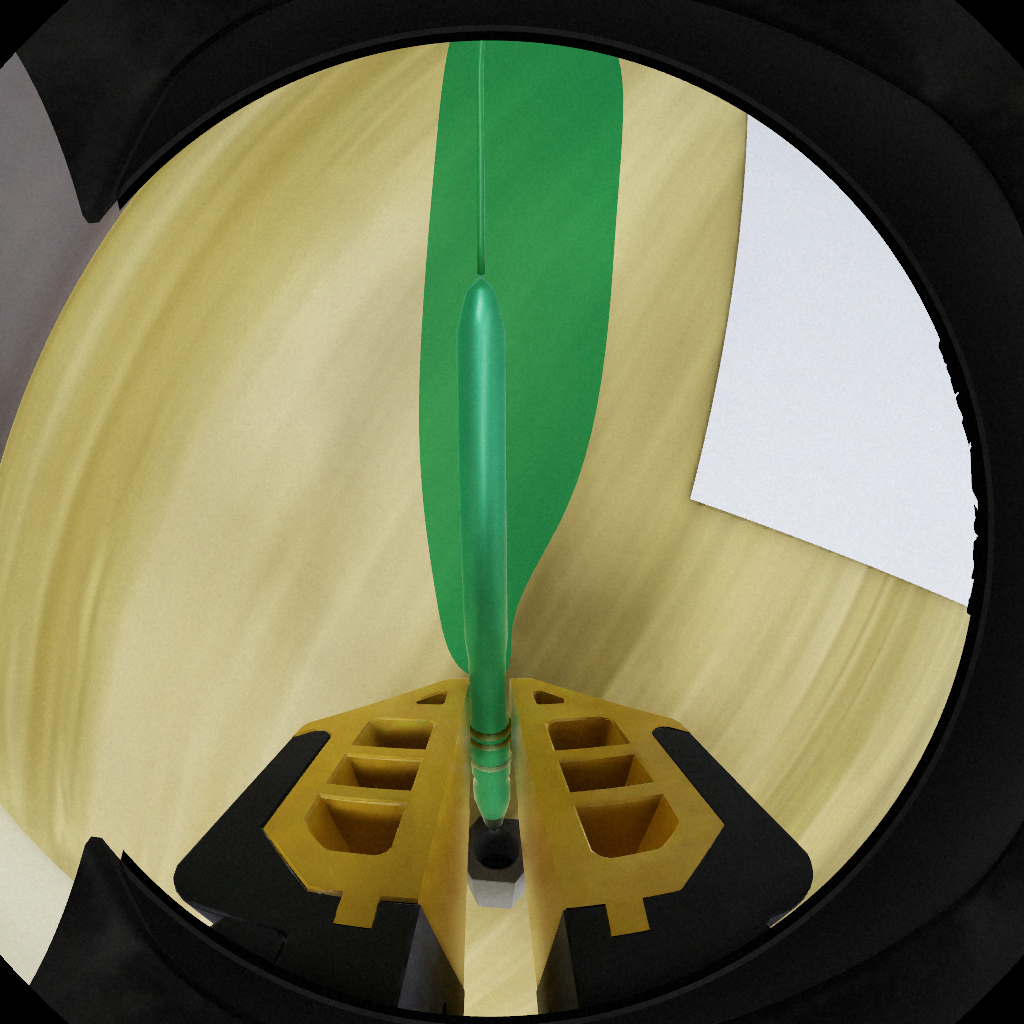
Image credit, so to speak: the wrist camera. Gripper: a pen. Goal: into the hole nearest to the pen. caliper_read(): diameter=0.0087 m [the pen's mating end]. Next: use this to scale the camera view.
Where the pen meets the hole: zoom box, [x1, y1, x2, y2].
[400, 730, 580, 910]
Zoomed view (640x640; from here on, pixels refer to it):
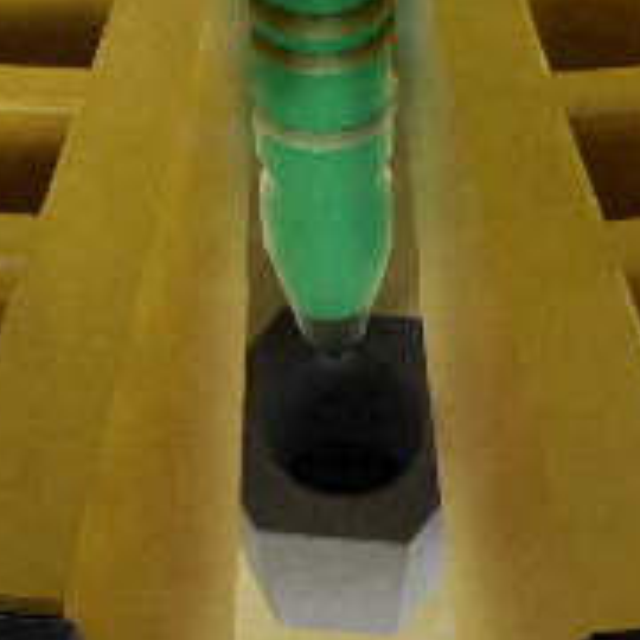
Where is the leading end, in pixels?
(334, 352)
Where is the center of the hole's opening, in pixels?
(343, 423)
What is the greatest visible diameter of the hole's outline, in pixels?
164 px
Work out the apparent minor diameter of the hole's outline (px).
143 px
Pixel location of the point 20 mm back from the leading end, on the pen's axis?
(326, 190)
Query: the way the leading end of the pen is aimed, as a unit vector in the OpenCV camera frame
[0.00, 0.96, 0.29]
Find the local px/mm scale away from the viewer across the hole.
11.7
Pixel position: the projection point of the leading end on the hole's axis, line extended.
(343, 401)
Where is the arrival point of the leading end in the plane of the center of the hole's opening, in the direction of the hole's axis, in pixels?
(334, 376)
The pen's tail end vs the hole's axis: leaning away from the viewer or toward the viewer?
Away
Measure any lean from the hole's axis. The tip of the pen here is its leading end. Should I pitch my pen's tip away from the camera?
Yes.
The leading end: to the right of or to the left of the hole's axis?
Left
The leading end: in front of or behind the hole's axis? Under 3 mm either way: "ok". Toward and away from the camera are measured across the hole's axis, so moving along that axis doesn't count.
Behind
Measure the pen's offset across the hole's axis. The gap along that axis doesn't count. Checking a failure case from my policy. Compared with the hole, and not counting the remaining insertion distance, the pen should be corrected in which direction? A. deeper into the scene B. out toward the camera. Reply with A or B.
B
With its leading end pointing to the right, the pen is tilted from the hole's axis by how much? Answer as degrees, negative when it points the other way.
1
